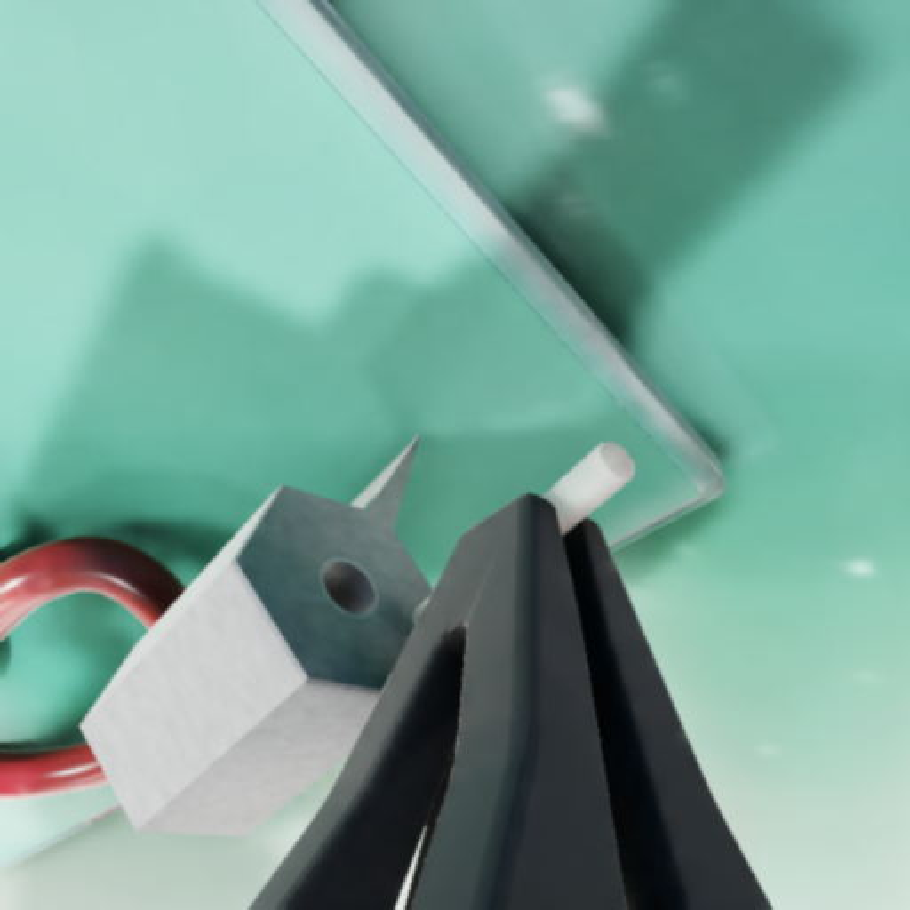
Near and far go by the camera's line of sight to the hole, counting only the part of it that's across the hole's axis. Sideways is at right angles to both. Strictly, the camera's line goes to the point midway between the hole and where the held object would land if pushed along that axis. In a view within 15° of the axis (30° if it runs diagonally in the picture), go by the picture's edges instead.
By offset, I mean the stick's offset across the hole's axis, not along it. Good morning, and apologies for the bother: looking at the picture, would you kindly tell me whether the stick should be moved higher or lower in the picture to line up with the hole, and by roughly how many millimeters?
Higher, by 10 mm
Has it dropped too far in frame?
Yes
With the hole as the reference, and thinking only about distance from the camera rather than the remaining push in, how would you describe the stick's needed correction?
Closer to the camera
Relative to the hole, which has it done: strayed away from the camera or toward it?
away
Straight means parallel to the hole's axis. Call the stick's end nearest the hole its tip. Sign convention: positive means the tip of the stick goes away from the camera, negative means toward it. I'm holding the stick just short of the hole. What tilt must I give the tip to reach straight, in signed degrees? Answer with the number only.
-9
